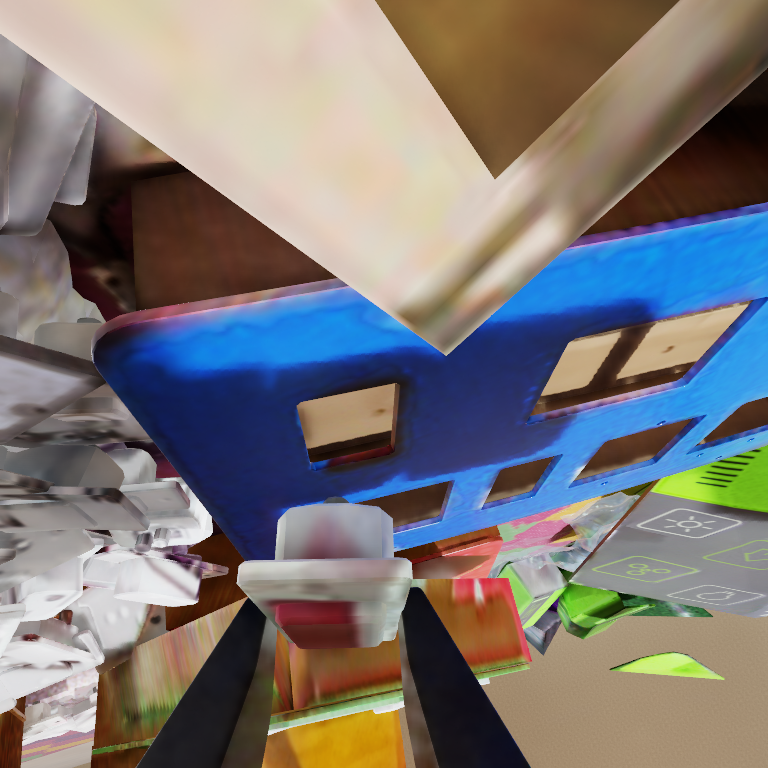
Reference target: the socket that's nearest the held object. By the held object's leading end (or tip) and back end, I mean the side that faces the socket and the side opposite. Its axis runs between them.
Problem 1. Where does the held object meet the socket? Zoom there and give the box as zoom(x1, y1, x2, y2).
zoom(60, 230, 480, 650)
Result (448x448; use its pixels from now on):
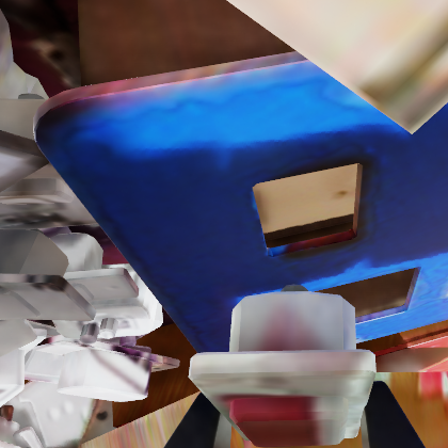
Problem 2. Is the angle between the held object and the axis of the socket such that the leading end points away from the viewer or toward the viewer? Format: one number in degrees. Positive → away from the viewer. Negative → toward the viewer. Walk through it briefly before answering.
If it were straight, the held object would be seen about 72° from end-on
It's seen about 71° from end-on
Its back end leans 72 - 71 = 1° toward the viewer, so its leading end points away from the viewer
Answer: 1
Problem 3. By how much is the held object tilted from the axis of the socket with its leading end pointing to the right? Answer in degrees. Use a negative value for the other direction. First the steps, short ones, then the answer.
Leading end at [296, 302]
20 mm back along its center line: [295, 422]
If it were straight, that would be at [322, 418]
The difference has a component of 27.2 px to the left
At about 6.25 px/mm, that's 27.2 / 6.25 = 4.4 mm
Its back end leans asin(4.4 / 20) = 13° that way, so its leading end points to the right
Answer: 13
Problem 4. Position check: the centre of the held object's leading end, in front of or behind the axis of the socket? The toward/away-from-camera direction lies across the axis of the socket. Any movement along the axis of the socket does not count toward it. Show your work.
Leading end at [296, 302], socket at [310, 214]
Gap along the axis ≈ 17.6 mm
Pushed straight in, it lands at [277, 216]
Its miss has a component of 6.2 px toward the viewer
Scale that way ≈ 2.25 px/mm
Offset = 6.2 / 2.25 = 2.8 mm
Answer: in front
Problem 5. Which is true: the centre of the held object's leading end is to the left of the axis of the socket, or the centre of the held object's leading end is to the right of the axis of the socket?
left
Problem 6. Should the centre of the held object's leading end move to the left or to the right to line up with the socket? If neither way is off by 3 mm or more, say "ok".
right
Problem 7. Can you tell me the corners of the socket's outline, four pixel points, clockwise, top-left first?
[251, 185], [362, 161], [355, 237], [268, 257]
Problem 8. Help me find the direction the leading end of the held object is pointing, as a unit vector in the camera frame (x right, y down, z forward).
[-0.03, -0.84, 0.54]
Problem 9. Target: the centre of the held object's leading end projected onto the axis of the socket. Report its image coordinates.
[331, 297]
